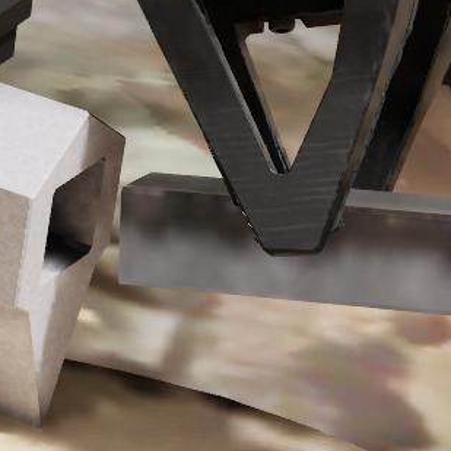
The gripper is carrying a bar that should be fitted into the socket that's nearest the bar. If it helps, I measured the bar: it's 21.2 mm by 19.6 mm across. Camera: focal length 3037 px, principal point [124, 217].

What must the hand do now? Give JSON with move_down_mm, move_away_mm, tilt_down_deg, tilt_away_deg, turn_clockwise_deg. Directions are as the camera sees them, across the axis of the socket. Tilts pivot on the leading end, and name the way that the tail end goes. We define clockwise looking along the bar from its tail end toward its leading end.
{"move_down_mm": 3.0, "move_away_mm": -4.3, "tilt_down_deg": 13, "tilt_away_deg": -3, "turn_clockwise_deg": -10}

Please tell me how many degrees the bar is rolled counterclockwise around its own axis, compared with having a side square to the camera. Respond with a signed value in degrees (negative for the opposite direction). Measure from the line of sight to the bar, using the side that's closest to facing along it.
11

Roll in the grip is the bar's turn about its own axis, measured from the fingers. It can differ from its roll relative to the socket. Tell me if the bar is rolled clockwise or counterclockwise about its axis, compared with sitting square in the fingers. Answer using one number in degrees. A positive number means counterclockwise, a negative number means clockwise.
23
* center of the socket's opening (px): [73, 221]
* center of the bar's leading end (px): [135, 227]
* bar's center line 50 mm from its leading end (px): [379, 249]
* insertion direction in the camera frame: [-0.89, -0.30, 0.35]
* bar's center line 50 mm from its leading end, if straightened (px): [363, 305]
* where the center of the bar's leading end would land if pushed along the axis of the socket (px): [85, 209]
